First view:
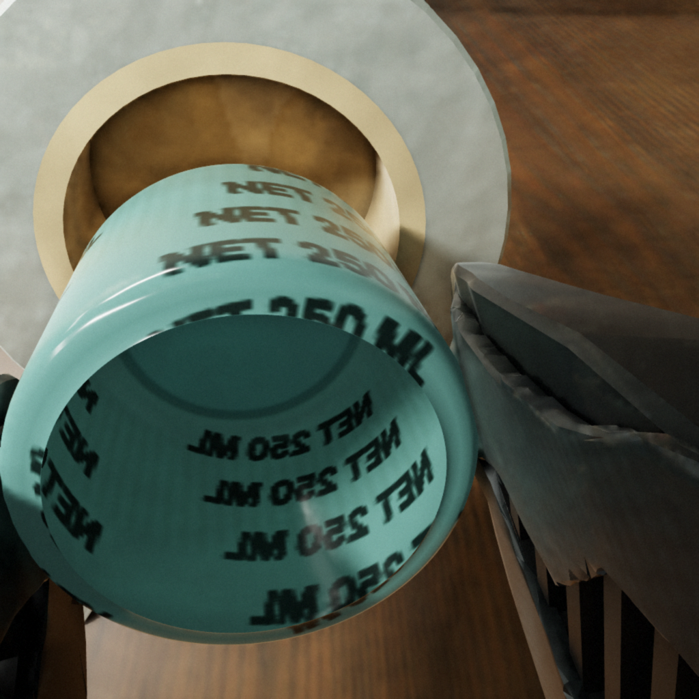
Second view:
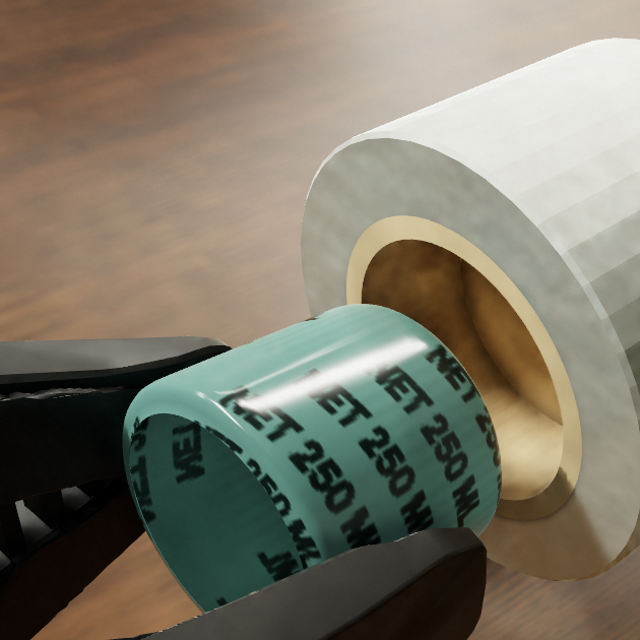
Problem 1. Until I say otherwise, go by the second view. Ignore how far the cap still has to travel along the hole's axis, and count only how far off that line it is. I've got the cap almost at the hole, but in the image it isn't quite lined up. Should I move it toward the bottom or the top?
top
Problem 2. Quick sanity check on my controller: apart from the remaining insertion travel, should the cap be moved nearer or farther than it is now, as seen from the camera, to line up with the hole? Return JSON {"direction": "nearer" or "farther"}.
{"direction": "nearer"}
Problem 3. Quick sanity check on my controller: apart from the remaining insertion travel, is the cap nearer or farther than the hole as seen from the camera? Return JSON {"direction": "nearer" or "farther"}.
{"direction": "farther"}
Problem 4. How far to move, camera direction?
4.0 mm toward the camera.
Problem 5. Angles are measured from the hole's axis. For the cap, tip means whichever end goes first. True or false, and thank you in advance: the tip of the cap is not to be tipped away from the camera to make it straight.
True
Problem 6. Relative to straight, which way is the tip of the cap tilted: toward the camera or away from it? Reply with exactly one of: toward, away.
away
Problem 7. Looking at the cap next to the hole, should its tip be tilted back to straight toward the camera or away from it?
Its tip should be tilted back toward the camera.
